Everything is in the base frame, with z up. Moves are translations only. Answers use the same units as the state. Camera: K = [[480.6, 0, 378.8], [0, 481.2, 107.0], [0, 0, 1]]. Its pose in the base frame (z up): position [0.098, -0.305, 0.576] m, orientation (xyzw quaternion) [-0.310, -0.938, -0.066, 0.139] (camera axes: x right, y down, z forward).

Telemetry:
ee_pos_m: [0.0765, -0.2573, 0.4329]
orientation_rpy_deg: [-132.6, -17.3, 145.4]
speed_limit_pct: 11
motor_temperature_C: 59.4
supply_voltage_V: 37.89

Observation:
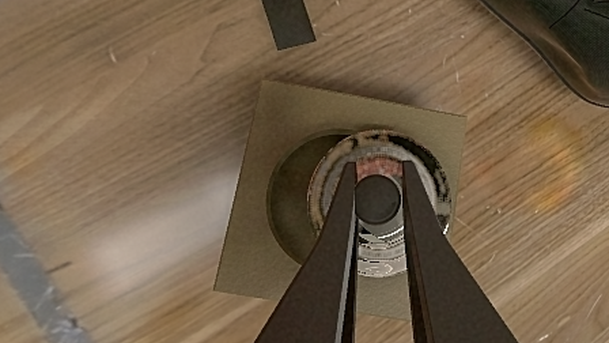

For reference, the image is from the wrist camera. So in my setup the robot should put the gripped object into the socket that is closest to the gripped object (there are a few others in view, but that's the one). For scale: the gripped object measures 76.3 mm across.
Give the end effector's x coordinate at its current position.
0.0765 m

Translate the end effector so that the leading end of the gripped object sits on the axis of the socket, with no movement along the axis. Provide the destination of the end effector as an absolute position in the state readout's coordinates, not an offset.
[0.0923, -0.2708, 0.4283]

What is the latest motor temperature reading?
59.4 C

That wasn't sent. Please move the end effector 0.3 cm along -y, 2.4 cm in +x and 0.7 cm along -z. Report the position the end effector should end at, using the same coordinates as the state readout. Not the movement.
[0.1005, -0.2603, 0.4259]
